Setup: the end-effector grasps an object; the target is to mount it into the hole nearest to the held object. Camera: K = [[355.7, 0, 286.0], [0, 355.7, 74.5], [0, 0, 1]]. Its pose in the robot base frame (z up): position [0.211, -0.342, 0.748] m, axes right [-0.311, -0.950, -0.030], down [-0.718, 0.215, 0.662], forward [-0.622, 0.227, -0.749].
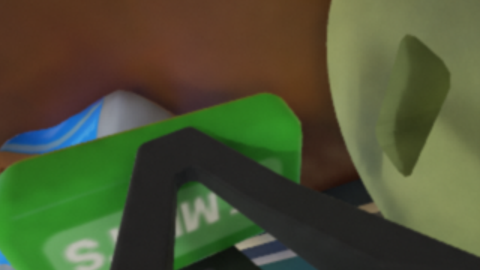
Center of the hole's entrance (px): (405, 111)
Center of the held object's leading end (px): (292, 154)
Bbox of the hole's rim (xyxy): [372, 26, 457, 183]
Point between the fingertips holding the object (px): (178, 191)
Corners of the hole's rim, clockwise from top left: (404, 26), (457, 73), (407, 183), (372, 136)
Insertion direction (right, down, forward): [0.93, -0.23, 0.29]
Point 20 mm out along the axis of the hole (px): (351, 128)
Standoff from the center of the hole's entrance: 35 mm
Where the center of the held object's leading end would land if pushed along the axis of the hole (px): (378, 127)
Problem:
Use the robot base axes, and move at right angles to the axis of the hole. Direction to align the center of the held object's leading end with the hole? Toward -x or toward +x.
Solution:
+x
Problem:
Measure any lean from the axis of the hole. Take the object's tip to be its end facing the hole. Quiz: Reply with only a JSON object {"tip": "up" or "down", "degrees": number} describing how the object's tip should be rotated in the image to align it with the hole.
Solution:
{"tip": "down", "degrees": 2}
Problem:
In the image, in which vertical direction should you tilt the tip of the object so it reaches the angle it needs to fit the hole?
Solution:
Down
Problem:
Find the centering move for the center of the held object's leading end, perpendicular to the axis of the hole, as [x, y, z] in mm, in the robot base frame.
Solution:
[16.3, -9.8, 8.8]
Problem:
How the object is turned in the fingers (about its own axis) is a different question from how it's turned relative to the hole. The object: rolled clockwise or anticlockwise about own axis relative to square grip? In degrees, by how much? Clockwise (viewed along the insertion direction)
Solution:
Anticlockwise, 7°
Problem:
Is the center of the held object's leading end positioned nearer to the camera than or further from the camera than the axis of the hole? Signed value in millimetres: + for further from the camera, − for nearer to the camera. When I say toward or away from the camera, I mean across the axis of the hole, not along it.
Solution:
21
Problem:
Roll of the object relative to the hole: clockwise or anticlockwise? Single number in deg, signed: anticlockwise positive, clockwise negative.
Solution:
7
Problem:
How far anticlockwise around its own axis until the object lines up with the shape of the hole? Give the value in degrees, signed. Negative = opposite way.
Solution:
-7
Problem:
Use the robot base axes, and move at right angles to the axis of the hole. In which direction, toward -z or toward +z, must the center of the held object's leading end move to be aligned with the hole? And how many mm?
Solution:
+z, 9 mm
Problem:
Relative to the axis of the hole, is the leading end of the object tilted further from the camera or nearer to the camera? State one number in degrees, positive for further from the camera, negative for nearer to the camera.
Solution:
5
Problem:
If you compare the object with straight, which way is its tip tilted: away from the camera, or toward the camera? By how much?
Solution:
Away from the camera, 5 degrees
